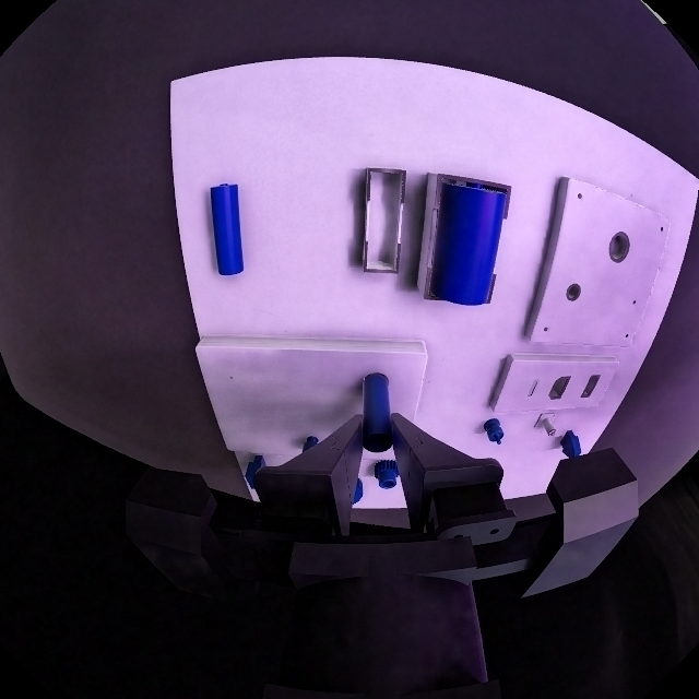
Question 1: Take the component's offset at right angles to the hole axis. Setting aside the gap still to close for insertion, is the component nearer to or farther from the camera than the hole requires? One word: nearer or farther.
nearer

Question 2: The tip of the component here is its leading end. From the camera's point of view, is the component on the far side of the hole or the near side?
The near side
